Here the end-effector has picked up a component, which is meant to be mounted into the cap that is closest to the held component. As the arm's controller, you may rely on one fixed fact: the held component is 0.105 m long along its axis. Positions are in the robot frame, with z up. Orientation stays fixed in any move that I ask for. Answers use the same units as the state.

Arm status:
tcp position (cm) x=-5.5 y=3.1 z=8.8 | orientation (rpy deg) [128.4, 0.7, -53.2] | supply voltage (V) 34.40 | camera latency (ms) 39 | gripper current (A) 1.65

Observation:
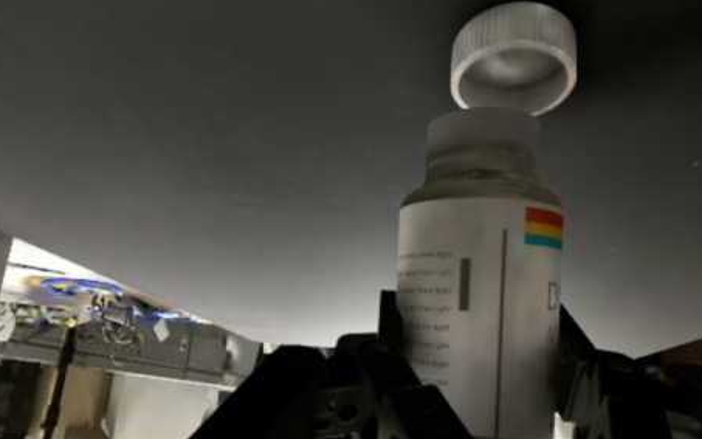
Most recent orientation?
[128.4, 0.7, -53.2]
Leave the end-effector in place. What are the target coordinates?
x=-5.5 y=3.1 z=8.8
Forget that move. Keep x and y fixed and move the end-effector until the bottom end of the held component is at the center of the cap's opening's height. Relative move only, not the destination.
x=0.0 y=0.0 z=-1.8
